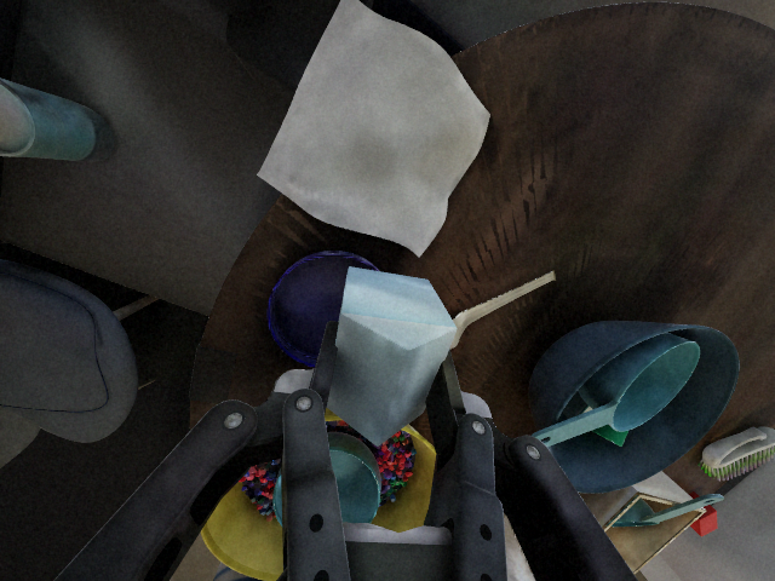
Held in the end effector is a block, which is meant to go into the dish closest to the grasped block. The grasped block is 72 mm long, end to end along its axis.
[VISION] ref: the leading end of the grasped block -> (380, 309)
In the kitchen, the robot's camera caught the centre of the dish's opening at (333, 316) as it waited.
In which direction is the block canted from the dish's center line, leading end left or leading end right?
Right
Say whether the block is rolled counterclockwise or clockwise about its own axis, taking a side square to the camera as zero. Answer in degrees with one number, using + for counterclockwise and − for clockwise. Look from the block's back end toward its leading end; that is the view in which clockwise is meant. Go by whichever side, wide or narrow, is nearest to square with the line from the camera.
-20.1
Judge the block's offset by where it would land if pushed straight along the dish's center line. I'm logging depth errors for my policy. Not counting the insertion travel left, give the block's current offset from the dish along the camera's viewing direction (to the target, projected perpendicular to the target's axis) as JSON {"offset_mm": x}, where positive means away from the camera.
{"offset_mm": -14}
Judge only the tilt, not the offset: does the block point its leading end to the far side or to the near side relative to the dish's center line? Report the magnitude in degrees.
Near side, 4.4°
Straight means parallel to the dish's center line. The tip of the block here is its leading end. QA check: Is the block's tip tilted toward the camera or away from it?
The tip is tilted 4.4° toward the camera.
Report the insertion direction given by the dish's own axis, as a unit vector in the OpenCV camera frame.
[-0.17, -0.35, 0.92]
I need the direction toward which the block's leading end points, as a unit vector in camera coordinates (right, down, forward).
[-0.10, -0.43, 0.90]
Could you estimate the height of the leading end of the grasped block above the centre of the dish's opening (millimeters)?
30 mm
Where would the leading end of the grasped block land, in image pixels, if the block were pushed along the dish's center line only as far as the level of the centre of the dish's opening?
(374, 292)
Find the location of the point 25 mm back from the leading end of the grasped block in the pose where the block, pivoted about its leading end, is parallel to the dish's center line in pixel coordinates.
(387, 329)
